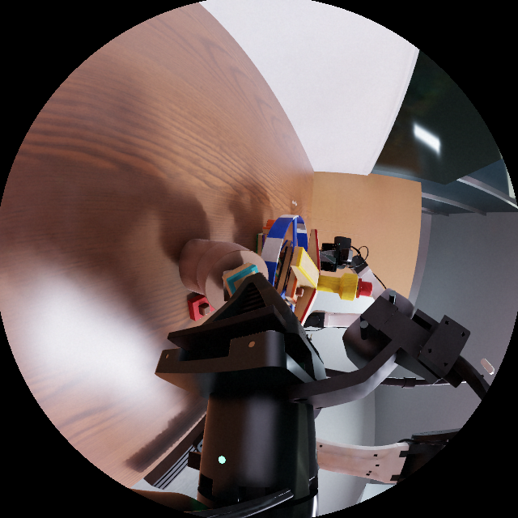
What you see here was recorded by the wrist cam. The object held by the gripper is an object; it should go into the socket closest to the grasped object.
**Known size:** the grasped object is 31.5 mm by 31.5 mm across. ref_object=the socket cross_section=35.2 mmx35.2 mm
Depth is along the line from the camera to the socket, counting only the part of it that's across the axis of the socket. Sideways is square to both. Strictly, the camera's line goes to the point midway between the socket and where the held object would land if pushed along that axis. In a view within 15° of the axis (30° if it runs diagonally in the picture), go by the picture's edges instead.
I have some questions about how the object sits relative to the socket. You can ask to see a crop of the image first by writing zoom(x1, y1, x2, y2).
zoom(190, 220, 290, 320)
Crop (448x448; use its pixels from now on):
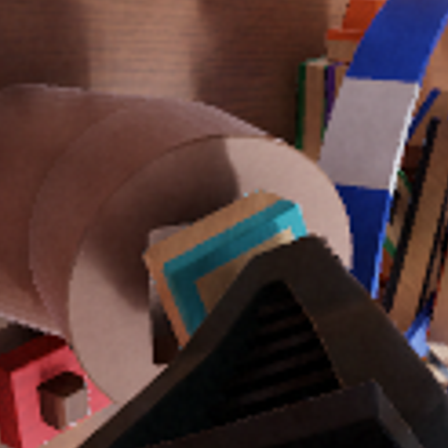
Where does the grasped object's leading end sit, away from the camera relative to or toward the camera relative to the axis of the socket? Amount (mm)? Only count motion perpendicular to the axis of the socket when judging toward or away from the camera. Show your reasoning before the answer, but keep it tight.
Leading end at (224, 277), socket at (219, 288)
Gap along the axis ≈ 8.2 mm
Pushed straight in, it lands at (209, 263)
Its miss has a component of 24.7 px toward the camera
Scale that way ≈ 3.53 px/mm
Offset = 24.7 / 3.53 = 7.0 mm
Answer: toward, 7.0 mm
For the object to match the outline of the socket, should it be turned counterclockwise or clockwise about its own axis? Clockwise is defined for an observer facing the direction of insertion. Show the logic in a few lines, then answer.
Across its leading end, its midline runs from (164, 311) to (281, 244)
Matched to the socket, that would run from (159, 290) to (284, 264)
So it's rolled about 18° counterclockwise
Answer: clockwise
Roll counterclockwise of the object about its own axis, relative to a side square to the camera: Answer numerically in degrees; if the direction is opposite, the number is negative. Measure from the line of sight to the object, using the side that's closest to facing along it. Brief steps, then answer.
Across its leading end, its midline runs from (164, 311) to (281, 244)
Square to the camera, that would run from (185, 336) to (262, 218)
So it's rolled about 32° clockwise
Answer: -32
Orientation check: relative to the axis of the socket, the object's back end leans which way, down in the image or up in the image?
up
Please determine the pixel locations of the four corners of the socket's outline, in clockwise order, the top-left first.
(147, 230), (287, 208), (282, 338), (152, 367)
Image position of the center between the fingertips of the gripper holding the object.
(324, 288)
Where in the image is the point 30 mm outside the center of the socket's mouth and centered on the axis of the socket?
(281, 345)
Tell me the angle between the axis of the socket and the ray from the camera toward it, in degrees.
35°
